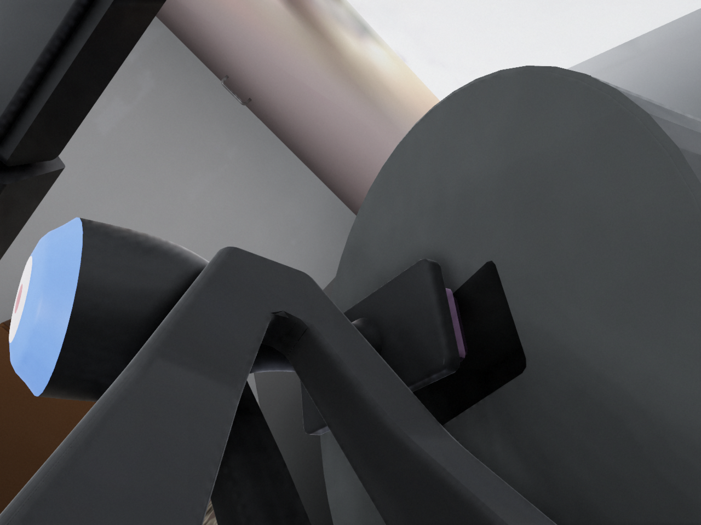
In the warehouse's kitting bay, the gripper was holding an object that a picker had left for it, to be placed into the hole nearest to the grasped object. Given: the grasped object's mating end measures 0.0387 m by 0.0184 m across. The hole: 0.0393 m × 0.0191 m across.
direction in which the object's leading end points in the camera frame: [0.81, 0.21, 0.55]
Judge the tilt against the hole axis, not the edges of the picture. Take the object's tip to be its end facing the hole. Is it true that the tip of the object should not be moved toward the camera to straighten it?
No
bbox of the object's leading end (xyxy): [340, 288, 472, 419]
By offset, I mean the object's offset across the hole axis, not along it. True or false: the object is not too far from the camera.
False
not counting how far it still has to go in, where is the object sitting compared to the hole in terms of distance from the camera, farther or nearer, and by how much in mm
farther, 7 mm
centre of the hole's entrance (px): [438, 366]
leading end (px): [397, 359]
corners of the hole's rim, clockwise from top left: [376, 364], [492, 256], [529, 368], [392, 458]
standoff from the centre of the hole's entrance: 4 mm
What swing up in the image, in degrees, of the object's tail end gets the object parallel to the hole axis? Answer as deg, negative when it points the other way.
-3
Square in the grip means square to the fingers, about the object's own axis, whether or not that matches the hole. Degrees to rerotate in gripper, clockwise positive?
-20°
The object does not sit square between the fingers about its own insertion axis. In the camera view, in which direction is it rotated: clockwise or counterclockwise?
Clockwise
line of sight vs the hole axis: 55°
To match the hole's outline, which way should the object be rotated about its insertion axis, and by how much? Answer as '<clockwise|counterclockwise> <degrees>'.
counterclockwise 5
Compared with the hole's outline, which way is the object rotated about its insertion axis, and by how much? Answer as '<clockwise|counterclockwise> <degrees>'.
clockwise 5
